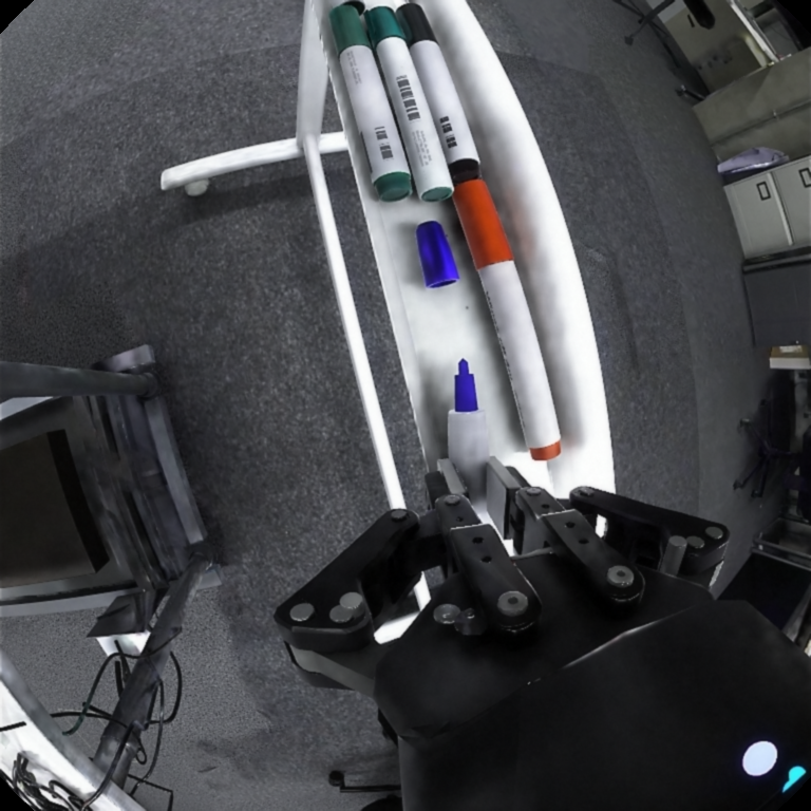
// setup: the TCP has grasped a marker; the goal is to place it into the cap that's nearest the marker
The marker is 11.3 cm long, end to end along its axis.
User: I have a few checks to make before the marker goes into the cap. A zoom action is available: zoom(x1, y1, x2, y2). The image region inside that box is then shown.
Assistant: zoom(330, 220, 560, 450)
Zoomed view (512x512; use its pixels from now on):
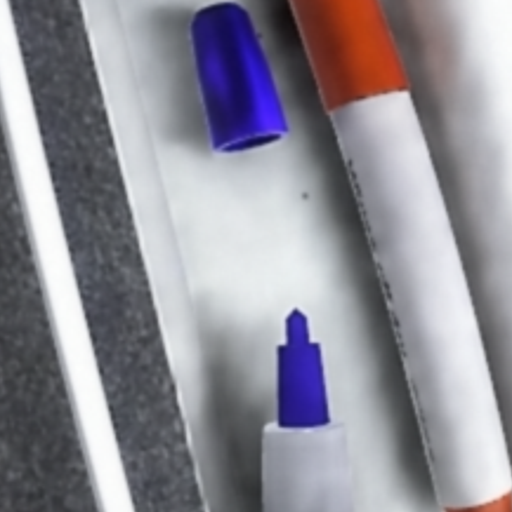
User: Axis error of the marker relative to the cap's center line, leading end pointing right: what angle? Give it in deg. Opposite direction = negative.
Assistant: 9
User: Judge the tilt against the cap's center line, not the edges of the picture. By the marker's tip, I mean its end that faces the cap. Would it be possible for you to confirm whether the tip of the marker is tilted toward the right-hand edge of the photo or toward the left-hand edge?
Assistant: It is tilted toward the right-hand edge.
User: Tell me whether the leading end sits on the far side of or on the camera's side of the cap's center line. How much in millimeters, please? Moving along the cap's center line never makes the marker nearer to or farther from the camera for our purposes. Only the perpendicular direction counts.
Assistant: Can't tell exactly from this view: probably between 9.0 mm to the camera's side and 3.0 mm to the far side. A closer look or another angle would help.
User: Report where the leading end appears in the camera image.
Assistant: (295, 307)
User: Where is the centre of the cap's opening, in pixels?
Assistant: (251, 142)
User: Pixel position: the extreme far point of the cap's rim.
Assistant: (252, 147)
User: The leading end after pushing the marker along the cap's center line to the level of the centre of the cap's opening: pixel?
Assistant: (253, 136)
